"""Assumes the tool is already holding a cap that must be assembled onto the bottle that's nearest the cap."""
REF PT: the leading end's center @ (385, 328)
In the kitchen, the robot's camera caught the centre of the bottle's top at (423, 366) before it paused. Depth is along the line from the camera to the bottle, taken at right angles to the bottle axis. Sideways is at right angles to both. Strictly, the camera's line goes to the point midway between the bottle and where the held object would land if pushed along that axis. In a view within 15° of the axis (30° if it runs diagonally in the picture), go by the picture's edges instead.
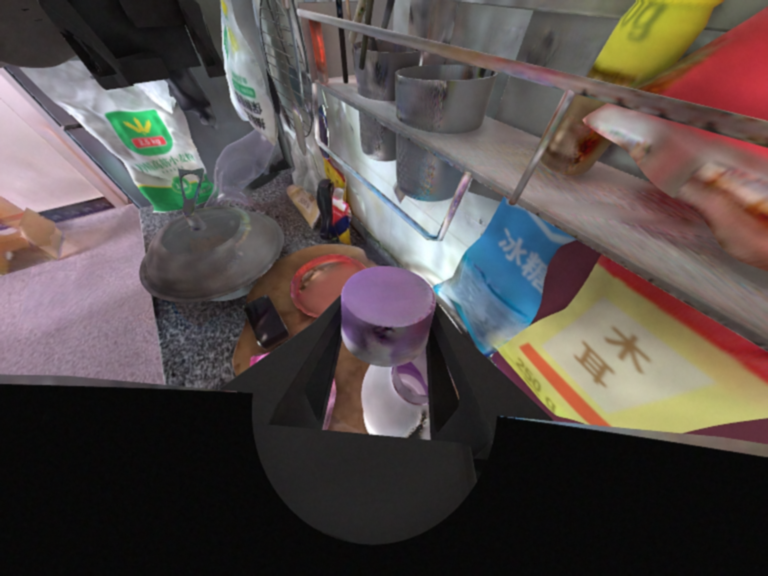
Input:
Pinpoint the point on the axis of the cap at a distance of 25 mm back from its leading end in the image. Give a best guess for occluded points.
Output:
(388, 295)
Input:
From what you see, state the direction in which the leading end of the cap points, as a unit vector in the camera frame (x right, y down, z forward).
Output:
[-0.07, 0.77, 0.63]
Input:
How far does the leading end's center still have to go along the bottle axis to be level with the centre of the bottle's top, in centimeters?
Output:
5.09 cm
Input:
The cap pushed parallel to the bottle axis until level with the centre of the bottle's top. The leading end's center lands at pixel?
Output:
(382, 358)
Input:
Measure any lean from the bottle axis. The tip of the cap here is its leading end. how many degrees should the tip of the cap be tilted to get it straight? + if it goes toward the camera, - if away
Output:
-15°
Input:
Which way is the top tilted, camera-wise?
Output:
Away from the camera.
